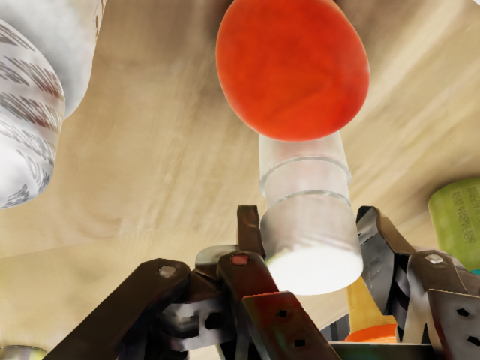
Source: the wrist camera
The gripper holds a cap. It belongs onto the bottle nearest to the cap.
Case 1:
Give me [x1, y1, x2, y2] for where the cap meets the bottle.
[260, 140, 410, 290]
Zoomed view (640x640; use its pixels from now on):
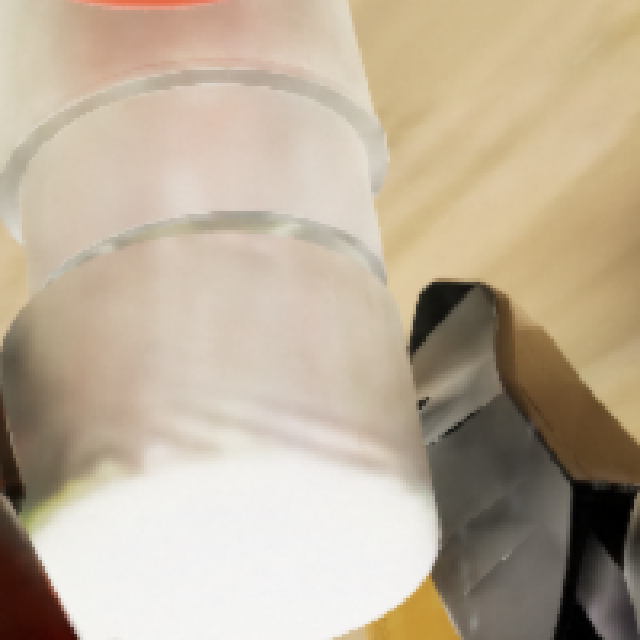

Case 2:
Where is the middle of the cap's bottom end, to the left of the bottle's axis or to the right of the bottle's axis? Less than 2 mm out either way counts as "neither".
neither

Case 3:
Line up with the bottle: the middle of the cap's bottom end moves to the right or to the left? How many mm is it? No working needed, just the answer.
1.1 mm right

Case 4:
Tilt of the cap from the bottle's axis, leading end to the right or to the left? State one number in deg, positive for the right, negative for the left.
-0.7

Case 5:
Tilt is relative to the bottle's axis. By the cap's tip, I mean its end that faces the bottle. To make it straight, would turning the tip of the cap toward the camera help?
Yes

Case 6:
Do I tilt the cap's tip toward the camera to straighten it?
Yes.
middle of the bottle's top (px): [207, 310]
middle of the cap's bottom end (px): [199, 353]
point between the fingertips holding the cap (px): [184, 372]
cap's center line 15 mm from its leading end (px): [220, 515]
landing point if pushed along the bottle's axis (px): [194, 313]
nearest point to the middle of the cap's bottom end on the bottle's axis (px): [212, 349]
